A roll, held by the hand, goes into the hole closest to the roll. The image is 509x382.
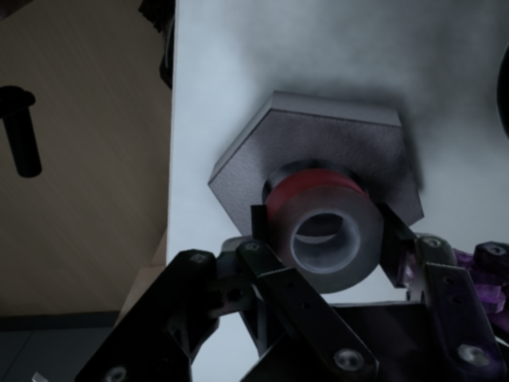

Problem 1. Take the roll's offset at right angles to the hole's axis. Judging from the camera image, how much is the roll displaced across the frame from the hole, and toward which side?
0.8 mm toward the right
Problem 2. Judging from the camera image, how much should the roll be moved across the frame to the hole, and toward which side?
0.8 mm toward the left
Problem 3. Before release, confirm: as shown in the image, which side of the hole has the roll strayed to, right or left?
Right
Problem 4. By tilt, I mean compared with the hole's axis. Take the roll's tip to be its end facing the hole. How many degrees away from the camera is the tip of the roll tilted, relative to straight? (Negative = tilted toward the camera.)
20.2°
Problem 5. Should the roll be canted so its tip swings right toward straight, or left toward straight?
Right
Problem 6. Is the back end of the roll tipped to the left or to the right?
right
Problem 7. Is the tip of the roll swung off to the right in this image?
No.
